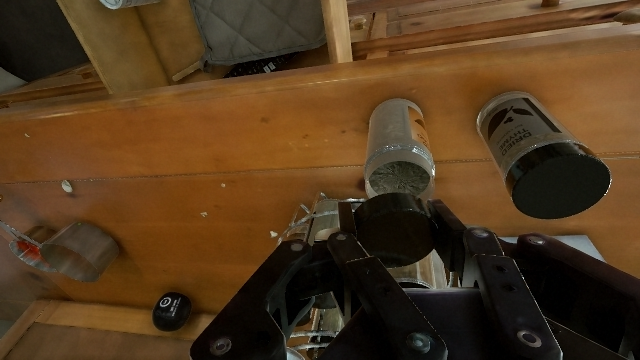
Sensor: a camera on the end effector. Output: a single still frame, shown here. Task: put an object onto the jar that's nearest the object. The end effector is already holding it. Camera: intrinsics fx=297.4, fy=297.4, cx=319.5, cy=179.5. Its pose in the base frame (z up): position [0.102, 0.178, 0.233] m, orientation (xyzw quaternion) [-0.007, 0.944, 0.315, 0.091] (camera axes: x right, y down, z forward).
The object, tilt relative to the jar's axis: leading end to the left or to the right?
Left

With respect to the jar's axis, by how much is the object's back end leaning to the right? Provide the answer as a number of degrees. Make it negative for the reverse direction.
10

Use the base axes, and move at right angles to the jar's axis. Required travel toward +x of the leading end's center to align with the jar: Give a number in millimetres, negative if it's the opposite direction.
-5

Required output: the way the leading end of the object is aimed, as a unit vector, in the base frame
[0.17, 0.01, -0.99]

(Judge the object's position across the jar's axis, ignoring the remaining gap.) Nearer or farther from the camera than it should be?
farther

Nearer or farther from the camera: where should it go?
nearer

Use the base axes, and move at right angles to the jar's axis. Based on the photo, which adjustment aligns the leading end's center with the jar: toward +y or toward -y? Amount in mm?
-y, 5 mm

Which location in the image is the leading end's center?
[390, 223]

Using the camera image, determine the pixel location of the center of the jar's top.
[399, 187]

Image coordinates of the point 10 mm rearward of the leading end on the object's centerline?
[393, 237]

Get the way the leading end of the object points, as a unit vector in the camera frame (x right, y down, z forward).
[0.01, -0.59, 0.81]

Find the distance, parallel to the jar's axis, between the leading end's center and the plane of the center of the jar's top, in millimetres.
26 mm

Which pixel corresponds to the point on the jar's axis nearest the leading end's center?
[400, 217]

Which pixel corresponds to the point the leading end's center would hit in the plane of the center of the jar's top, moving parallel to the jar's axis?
[390, 193]
